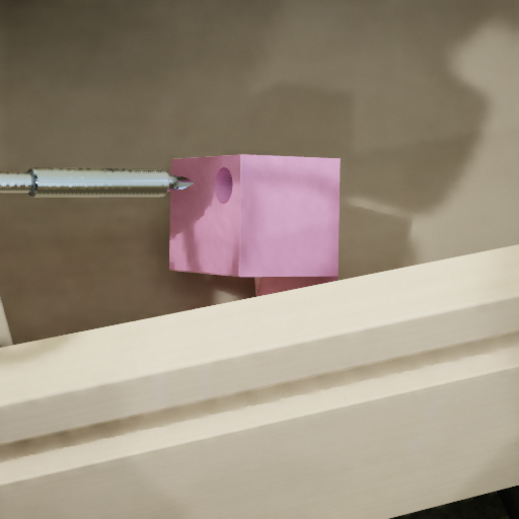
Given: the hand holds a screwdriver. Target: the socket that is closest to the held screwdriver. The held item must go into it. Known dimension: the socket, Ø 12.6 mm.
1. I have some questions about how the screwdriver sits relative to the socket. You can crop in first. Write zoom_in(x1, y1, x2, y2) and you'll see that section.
zoom_in(100, 80, 290, 270)
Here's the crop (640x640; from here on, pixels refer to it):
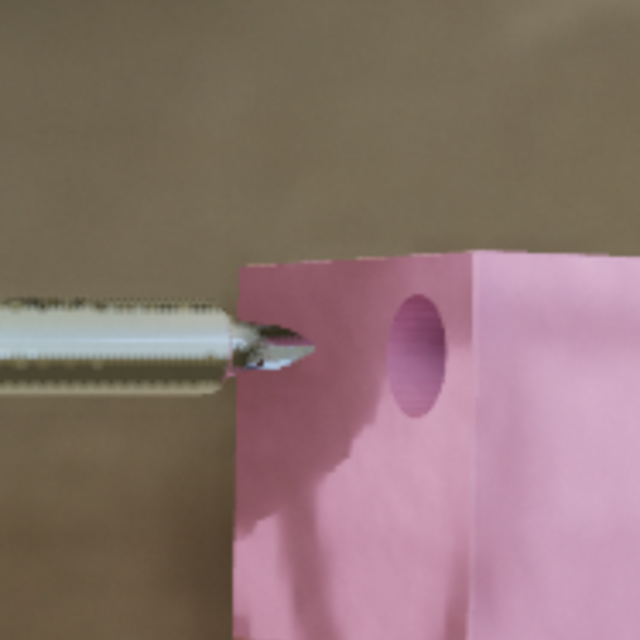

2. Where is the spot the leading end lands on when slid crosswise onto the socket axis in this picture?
[299, 353]

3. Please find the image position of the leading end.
[313, 346]

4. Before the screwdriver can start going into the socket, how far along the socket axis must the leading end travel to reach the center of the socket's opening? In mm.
13.3 mm

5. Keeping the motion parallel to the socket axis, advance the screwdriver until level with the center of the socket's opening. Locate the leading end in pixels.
[430, 349]

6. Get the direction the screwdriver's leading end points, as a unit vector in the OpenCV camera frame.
[0.86, -0.03, 0.51]

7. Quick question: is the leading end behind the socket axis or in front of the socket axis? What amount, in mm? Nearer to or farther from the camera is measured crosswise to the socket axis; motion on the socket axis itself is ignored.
2.9 mm in front

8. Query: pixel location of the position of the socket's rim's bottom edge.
[414, 418]

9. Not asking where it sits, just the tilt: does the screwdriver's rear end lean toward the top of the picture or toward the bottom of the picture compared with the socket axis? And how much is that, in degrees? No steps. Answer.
1° down

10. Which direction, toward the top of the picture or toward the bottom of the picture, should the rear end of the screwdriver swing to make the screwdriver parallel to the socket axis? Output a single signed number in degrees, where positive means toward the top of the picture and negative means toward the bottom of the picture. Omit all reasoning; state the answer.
1

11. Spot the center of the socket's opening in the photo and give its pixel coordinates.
[416, 356]

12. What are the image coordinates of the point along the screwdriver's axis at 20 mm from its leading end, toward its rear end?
[131, 346]

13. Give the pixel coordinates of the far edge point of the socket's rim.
[387, 355]
